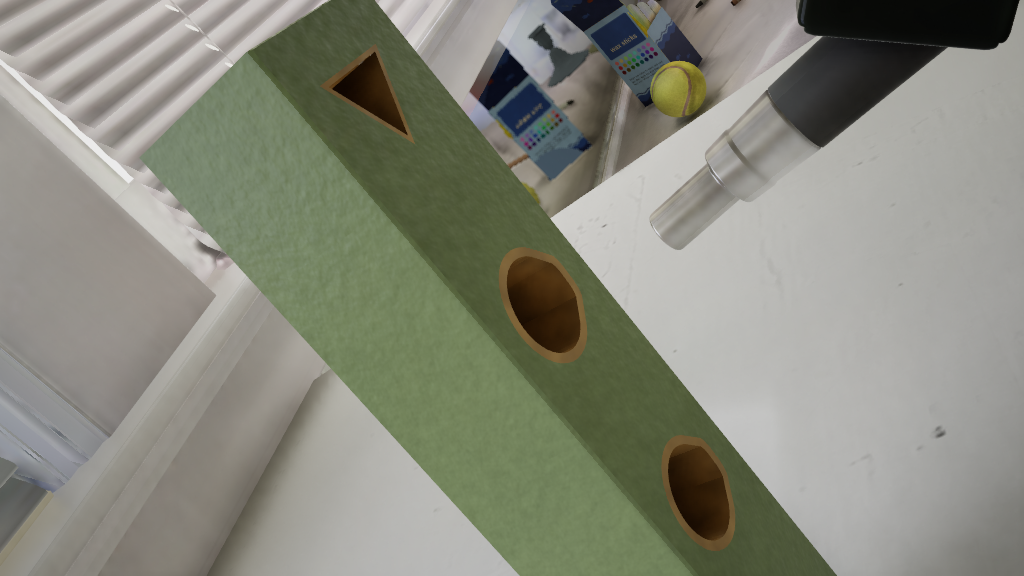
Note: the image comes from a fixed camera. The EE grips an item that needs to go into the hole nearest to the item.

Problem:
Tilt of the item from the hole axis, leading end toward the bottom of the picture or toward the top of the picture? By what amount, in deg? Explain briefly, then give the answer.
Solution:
Leading end at [664, 233]
30 mm back along its center line: [846, 72]
If it were straight, that would be at [872, 119]
The difference has a component of 54.4 px toward the top of the picture
At about 8.61 px/mm, that's 54.4 / 8.61 = 6.3 mm
Its back end leans asin(6.3 / 30) = 12° that way, so its leading end points toward the bottom of the picture
Answer: 12 deg down

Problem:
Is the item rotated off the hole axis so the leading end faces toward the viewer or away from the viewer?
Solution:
Toward

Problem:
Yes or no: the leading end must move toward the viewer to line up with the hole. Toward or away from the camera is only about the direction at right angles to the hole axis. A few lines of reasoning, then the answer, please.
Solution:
Leading end at [664, 233], hole at [545, 302]
Gap along the axis ≈ 23.5 mm
Pushed straight in, it lands at [536, 303]
Its miss has a component of 8.3 px toward the viewer
Scale that way ≈ 3.93 px/mm
Offset = 8.3 / 3.93 = 2.1 mm
Answer: No
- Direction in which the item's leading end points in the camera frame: [-0.65, 0.61, 0.46]
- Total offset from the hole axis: 2.2 mm
